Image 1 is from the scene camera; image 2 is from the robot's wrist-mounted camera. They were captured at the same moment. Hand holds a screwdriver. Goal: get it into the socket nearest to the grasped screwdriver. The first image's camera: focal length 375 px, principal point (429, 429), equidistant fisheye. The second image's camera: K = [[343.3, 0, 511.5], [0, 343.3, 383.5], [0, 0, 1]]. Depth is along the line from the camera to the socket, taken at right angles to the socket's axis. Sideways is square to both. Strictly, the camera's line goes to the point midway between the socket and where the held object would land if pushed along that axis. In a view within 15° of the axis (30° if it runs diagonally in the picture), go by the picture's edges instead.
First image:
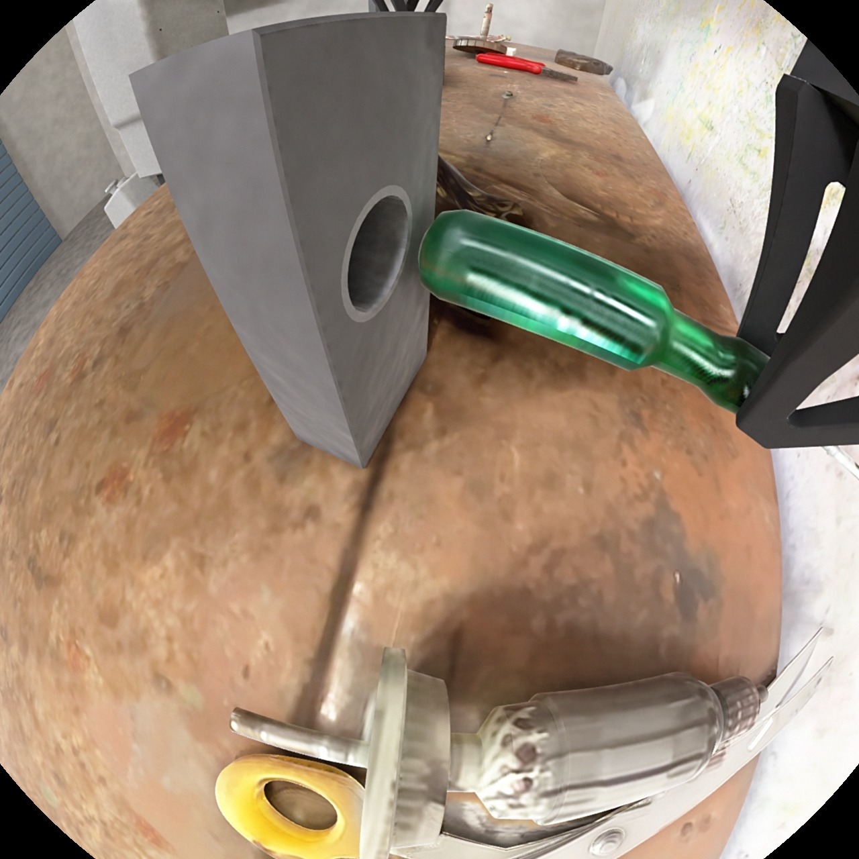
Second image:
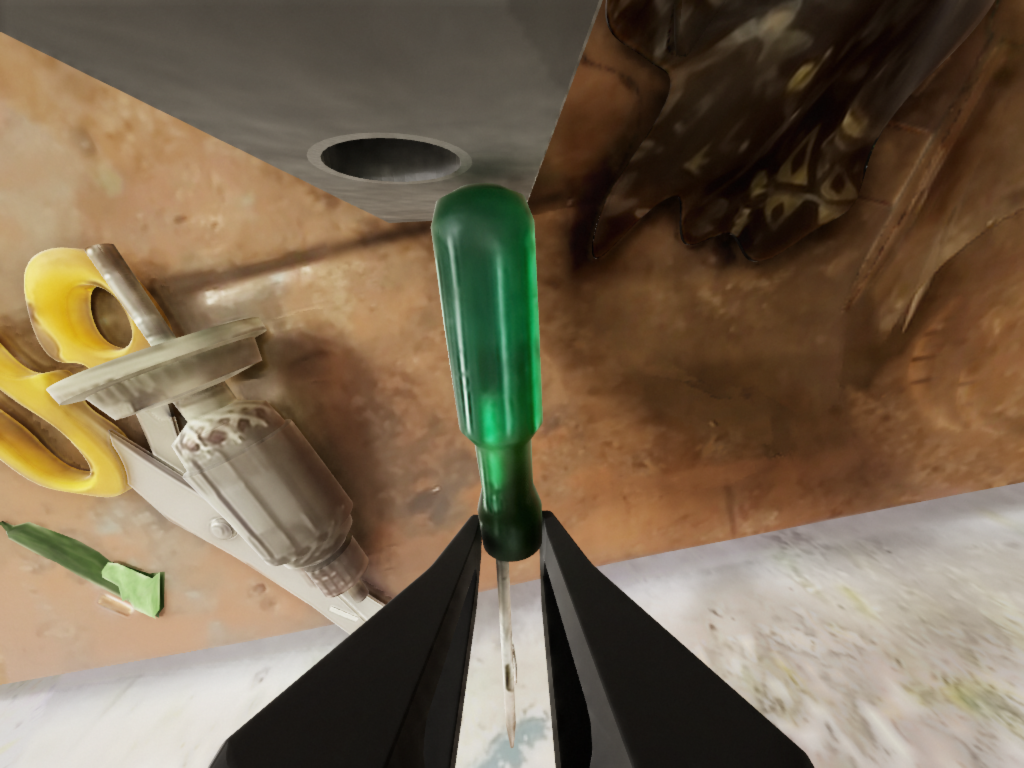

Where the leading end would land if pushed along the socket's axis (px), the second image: (478, 170)
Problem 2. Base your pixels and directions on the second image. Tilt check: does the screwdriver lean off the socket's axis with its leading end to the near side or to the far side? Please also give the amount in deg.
Near side, 1 deg
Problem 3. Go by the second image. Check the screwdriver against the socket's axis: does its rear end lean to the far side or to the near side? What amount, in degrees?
Far side, 1 deg
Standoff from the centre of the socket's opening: 3.1 mm
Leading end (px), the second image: (479, 186)
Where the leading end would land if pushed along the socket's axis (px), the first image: (413, 242)
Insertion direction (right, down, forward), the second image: [-0.05, -0.95, -0.30]
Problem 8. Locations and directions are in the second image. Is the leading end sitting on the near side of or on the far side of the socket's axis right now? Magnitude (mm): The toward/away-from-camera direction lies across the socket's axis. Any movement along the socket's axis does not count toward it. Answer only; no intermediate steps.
Far side, 4.8 mm
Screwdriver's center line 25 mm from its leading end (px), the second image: (489, 301)
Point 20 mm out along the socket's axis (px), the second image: (409, 269)
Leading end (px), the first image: (424, 245)
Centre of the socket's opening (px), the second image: (394, 163)
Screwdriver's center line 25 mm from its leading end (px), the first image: (521, 276)
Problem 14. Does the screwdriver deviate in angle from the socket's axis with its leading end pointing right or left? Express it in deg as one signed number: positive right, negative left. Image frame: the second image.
-1
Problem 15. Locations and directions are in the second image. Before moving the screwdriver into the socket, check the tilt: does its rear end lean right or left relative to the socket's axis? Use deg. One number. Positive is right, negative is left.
1
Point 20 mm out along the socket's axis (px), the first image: (470, 280)
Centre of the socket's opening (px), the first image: (381, 254)
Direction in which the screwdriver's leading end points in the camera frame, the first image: [-0.92, -0.36, 0.13]
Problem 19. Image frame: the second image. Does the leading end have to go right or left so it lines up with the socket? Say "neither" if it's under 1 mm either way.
Left
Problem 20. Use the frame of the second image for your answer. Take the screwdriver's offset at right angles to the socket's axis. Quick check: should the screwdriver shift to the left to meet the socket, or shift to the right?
It should shift to the left.
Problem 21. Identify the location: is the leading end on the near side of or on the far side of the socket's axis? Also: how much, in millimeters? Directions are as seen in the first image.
Far side, 17.0 mm
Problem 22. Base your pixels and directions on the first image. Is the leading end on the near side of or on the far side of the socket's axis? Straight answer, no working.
Far side
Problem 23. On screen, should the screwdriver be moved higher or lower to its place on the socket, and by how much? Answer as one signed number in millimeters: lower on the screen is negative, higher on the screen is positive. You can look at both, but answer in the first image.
-4.6 mm
